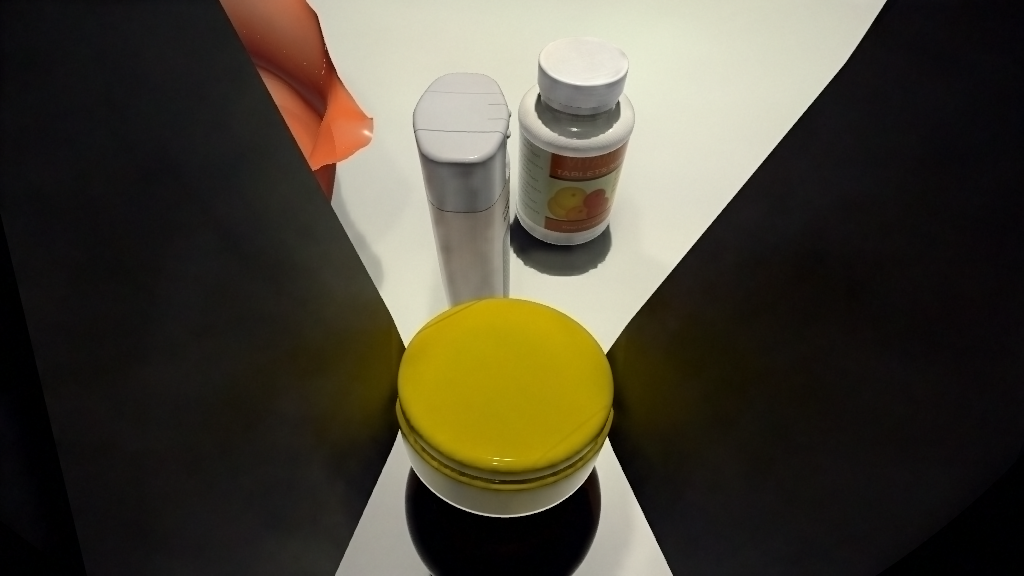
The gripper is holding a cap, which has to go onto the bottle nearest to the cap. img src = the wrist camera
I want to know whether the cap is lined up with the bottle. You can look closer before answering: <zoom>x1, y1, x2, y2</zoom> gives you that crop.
<zoom>320, 216, 680, 576</zoom>
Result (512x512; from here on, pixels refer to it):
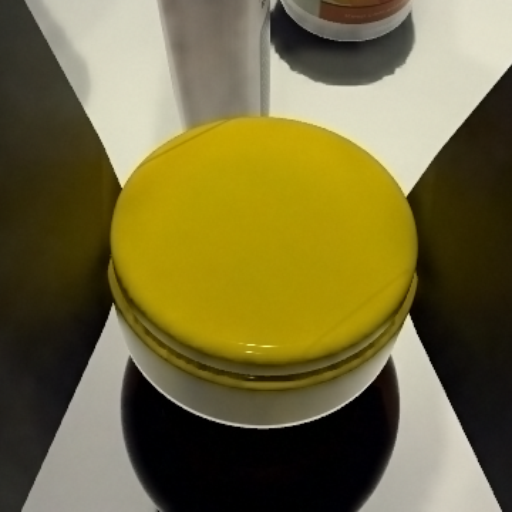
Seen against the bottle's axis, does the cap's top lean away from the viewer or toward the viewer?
away
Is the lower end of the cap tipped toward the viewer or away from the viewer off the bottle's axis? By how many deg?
13.5° toward
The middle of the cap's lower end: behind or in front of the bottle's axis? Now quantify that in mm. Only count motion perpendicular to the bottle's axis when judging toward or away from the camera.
5.3 mm behind
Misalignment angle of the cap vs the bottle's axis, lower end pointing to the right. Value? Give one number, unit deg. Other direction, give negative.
-3.0
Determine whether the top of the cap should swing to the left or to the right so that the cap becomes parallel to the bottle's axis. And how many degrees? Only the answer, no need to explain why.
3.0° left
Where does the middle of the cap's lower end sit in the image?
(260, 286)
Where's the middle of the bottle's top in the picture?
(260, 345)
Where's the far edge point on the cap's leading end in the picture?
(258, 181)
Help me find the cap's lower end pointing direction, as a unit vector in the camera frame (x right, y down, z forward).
[-0.06, 0.75, 0.66]
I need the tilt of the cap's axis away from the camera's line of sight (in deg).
34.2
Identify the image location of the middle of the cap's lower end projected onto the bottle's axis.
(260, 324)
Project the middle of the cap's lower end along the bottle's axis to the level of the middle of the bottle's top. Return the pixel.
(260, 309)
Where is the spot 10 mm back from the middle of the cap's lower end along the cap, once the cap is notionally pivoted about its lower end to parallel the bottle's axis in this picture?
(260, 258)
